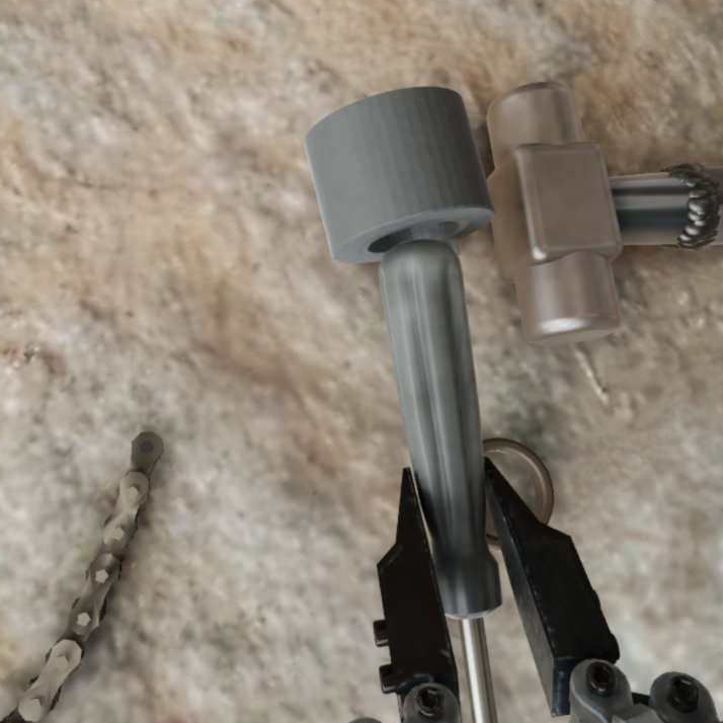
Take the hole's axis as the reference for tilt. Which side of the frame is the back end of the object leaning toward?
Left
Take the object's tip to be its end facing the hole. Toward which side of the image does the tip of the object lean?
Right
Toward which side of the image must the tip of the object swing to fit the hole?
Left
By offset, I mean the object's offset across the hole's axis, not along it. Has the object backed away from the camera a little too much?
No
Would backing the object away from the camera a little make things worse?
No
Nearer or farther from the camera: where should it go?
farther
